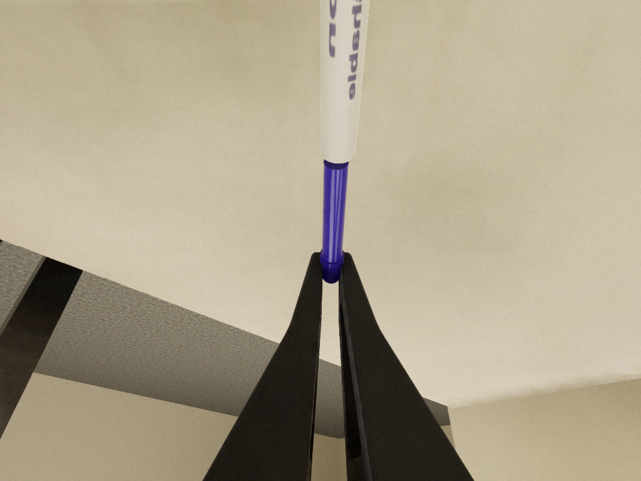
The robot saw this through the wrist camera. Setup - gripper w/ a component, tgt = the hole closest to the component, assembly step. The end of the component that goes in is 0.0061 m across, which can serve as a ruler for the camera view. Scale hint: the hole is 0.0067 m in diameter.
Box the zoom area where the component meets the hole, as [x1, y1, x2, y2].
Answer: [270, 120, 390, 240]
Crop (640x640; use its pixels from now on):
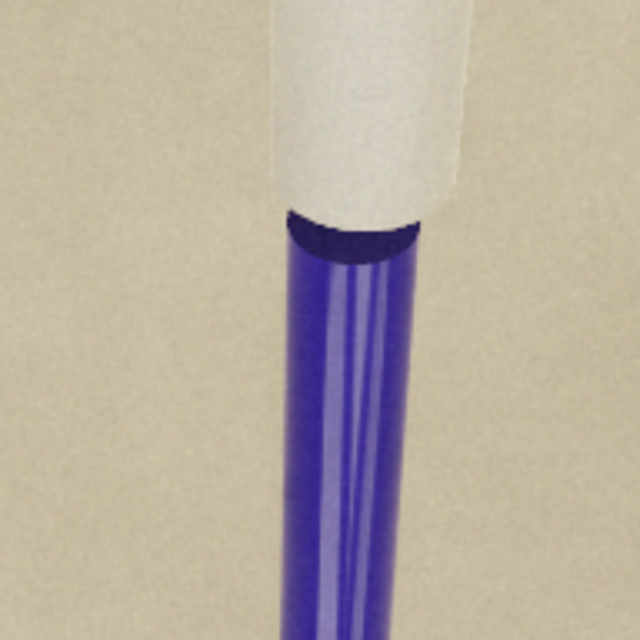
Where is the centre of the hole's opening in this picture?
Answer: [363, 169]
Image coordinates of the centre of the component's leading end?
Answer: [353, 221]
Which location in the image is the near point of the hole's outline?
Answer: [361, 221]
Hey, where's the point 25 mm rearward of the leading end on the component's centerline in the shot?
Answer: [337, 590]
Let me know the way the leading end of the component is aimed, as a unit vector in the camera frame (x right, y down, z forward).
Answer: [0.00, -0.63, -0.77]
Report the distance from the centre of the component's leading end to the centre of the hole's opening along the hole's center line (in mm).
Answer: 2.3 mm
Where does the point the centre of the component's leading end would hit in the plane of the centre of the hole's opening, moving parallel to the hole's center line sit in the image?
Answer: [355, 179]
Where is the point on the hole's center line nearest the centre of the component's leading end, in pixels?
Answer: [361, 211]
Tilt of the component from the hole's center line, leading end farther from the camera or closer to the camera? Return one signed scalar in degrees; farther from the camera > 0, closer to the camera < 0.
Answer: 1
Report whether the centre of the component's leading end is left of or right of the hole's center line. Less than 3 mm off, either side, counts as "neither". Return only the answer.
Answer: neither
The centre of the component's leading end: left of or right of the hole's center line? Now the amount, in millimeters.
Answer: left, 0.3 mm
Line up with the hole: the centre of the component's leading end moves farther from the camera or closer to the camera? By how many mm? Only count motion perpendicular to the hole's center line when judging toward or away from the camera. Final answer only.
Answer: farther, 0.7 mm
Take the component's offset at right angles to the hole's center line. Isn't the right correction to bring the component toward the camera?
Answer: No
